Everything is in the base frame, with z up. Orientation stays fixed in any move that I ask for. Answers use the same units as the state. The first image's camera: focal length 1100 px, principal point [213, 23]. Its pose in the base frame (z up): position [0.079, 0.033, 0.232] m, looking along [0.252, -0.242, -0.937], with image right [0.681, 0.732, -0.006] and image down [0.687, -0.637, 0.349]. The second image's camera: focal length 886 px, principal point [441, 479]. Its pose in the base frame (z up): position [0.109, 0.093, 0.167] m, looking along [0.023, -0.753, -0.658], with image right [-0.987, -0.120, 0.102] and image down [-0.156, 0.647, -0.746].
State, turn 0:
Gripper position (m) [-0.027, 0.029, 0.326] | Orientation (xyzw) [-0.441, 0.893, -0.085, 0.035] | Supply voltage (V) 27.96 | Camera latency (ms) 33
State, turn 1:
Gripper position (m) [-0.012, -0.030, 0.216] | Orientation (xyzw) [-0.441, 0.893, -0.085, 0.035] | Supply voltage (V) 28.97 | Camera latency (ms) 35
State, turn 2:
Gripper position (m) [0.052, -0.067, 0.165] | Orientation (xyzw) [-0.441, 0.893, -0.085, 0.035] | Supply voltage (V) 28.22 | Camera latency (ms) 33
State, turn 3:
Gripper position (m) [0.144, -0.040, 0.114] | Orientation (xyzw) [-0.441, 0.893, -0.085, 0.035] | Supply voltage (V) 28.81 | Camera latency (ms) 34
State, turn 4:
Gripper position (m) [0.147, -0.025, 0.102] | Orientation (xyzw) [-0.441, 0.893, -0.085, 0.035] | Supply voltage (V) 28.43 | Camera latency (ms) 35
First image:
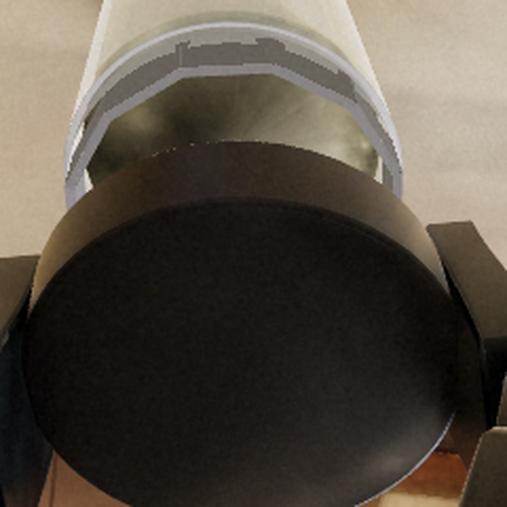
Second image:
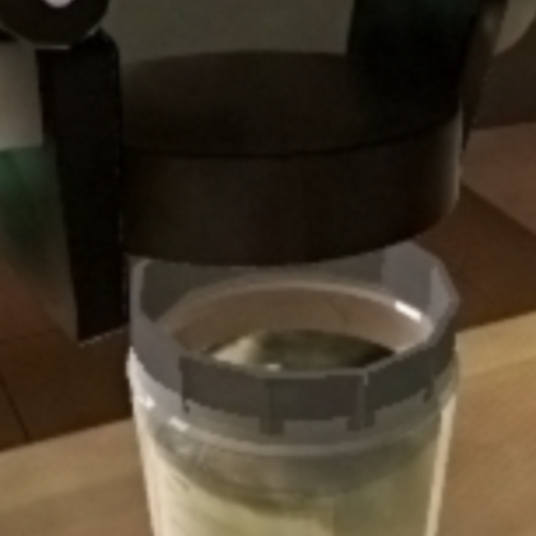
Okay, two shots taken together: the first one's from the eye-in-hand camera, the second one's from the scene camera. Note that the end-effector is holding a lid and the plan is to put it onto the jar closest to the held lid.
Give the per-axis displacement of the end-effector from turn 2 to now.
[0.095, 0.042, -0.063]
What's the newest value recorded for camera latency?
35 ms
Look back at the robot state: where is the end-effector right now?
[0.147, -0.025, 0.102]
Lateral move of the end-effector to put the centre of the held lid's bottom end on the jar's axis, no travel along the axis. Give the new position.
[0.142, -0.021, 0.102]
